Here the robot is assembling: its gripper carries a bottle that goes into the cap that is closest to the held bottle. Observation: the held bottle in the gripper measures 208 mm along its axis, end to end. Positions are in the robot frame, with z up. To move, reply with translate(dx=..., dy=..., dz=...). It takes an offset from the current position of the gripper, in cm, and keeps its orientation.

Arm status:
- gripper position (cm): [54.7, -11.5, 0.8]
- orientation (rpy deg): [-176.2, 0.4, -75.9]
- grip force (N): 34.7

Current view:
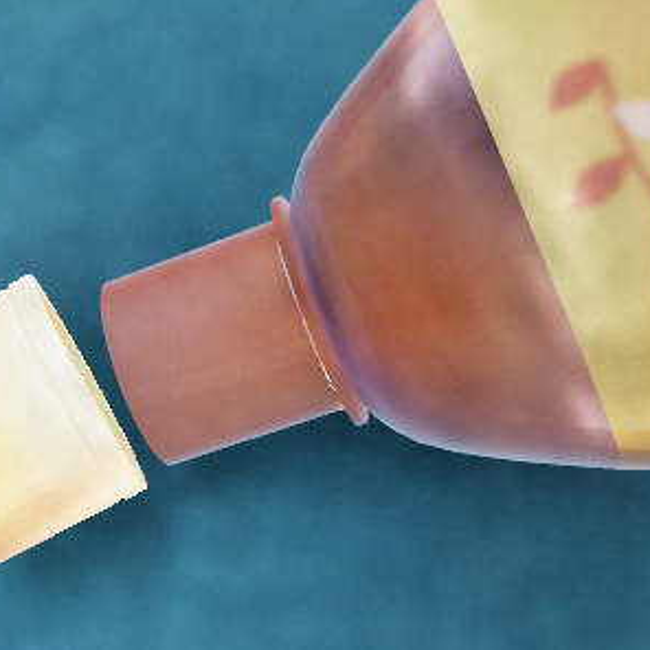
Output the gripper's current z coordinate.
0.8
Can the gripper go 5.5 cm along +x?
translate(dx=5.5, dy=0.0, dz=0.0)
